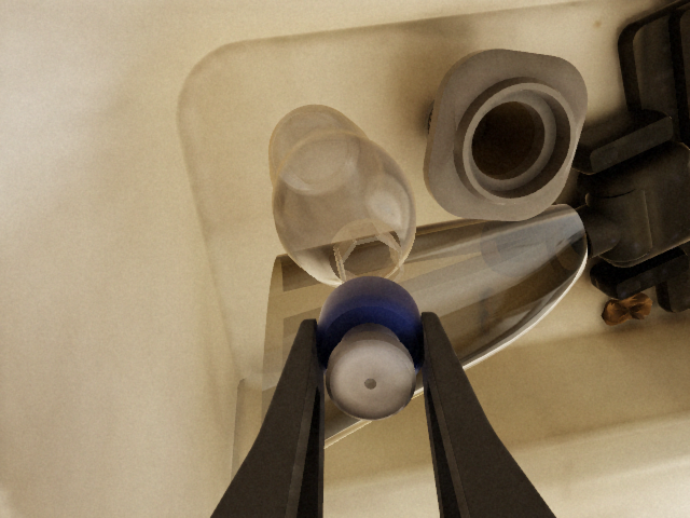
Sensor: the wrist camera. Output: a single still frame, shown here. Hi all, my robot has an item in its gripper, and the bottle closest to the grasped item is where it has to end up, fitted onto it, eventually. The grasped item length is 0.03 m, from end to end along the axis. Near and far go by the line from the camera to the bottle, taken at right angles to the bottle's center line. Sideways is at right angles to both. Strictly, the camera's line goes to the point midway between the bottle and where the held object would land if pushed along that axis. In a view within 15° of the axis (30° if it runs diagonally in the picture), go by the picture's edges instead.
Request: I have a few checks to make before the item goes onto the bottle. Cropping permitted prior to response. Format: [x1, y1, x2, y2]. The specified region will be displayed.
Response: [180, 180, 480, 480]
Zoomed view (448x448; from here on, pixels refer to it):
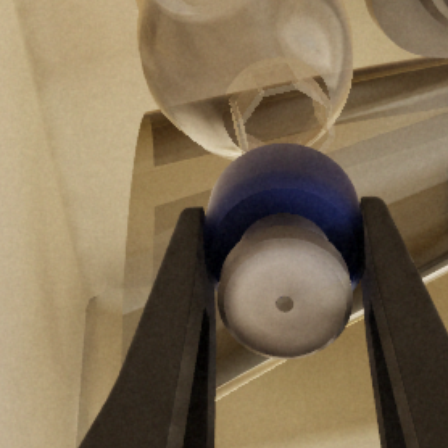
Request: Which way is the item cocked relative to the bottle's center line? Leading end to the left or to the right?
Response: Right
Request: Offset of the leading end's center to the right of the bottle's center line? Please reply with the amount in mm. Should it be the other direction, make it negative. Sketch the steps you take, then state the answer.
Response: Leading end at (283, 215), bottle at (287, 130)
Gap along the axis ≈ 26.1 mm
Pushed straight on, it lands at (258, 150)
Its miss has a component of 34.0 px to the left
Scale that way ≈ 4.85 px/mm
Offset = 34.0 / 4.85 = 7.0 mm
Answer: -7.0
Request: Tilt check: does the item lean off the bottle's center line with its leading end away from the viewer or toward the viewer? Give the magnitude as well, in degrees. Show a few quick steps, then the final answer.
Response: Leading end at (283, 215)
30 mm back along its center line: (284, 304)
If it were straight, that would be at (326, 328)
The difference has a component of 34.8 px toward the viewer
At about 5.83 px/mm, that's 34.8 / 5.83 = 6.0 mm
Its back end leans asin(6.0 / 30) = 12° that way, so its leading end points away from the viewer
Answer: 12° away
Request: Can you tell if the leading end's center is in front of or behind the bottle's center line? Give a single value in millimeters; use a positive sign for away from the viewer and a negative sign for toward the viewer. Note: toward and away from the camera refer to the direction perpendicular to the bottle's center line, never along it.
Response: 1.6
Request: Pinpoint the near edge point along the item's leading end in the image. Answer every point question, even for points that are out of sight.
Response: (255, 147)
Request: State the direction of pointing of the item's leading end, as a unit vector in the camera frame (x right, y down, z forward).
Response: [0.04, -0.27, 0.96]
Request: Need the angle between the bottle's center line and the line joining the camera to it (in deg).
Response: 27
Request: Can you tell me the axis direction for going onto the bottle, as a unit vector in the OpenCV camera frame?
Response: [-0.15, -0.39, 0.91]
